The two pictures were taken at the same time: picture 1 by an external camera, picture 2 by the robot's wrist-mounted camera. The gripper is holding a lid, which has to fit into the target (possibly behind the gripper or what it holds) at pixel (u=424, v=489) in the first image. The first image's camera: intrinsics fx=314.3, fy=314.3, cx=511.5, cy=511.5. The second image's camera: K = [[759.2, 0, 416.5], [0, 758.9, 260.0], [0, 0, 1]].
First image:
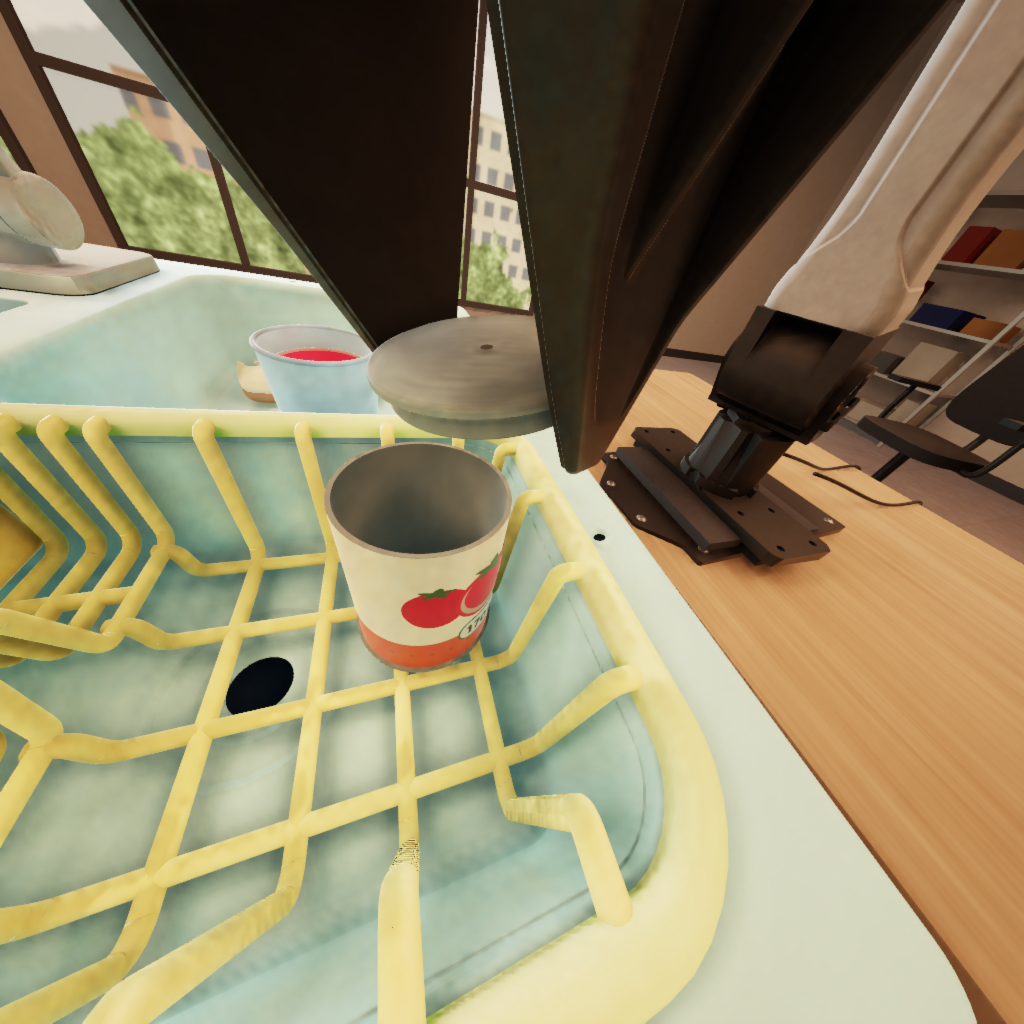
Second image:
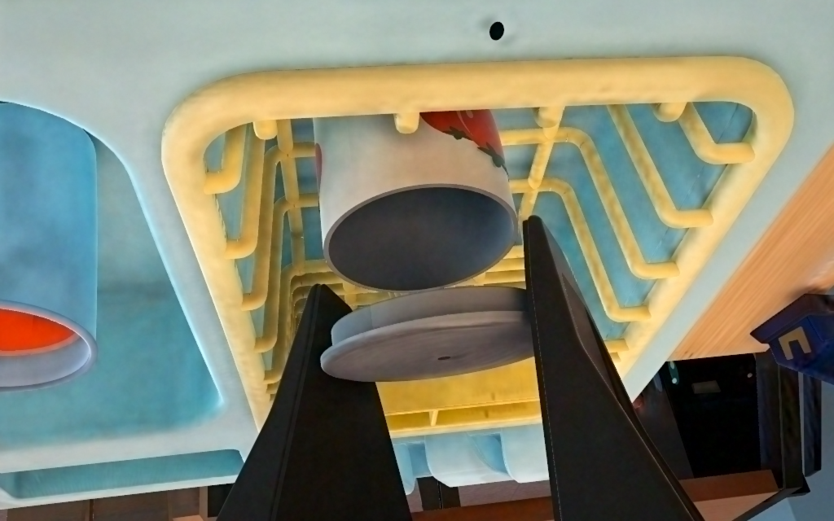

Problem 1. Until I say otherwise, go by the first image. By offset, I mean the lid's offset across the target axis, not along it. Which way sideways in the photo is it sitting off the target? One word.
right

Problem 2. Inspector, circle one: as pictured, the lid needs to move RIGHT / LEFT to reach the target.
Left

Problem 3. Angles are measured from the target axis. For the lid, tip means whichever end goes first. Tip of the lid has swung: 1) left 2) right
2

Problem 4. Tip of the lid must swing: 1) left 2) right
1

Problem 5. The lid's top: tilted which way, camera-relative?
Toward the camera.

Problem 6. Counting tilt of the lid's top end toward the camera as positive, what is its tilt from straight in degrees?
3°

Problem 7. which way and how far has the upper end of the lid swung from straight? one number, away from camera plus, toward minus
-3°

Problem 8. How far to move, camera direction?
4 mm toward the camera.
